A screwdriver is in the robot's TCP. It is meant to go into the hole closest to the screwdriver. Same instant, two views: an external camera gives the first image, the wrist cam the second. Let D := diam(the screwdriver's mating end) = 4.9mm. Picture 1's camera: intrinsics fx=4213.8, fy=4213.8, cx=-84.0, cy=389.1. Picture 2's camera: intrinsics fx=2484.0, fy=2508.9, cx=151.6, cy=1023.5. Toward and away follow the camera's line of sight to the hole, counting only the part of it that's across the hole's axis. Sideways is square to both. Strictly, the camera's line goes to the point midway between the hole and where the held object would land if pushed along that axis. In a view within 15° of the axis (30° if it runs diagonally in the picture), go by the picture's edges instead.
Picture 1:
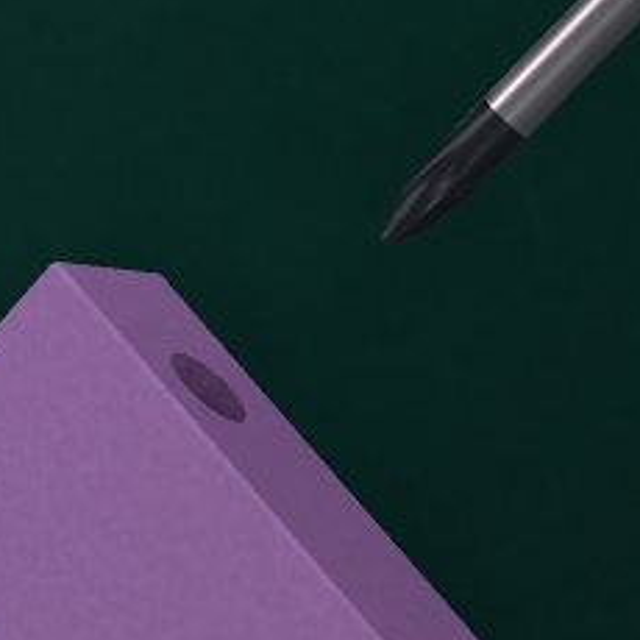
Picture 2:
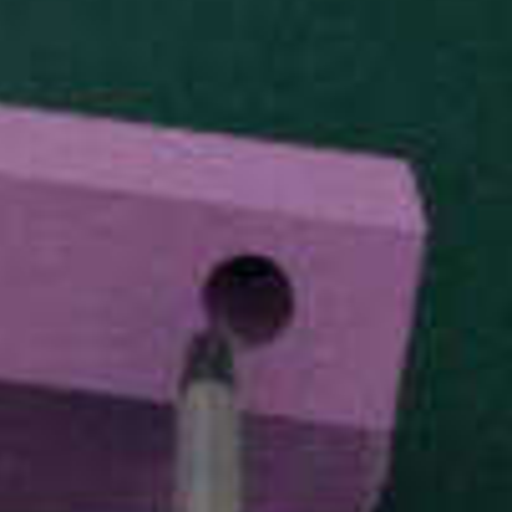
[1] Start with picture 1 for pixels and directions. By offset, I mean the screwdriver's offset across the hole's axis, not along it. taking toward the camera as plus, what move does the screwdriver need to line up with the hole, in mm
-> -3.4 mm
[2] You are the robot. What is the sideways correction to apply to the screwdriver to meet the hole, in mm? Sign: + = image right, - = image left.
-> -2.7 mm
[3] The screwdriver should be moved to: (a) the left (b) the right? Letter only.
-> a
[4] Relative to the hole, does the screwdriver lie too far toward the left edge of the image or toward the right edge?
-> It lies too far toward the right edge.
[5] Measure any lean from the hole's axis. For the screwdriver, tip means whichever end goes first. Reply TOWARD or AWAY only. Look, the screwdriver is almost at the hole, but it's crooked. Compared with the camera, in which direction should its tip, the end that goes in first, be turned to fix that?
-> AWAY
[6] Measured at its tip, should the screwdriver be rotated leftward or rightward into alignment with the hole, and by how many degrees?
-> Rightward, 2°
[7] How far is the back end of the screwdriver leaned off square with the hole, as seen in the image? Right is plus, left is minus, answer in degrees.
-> 2°
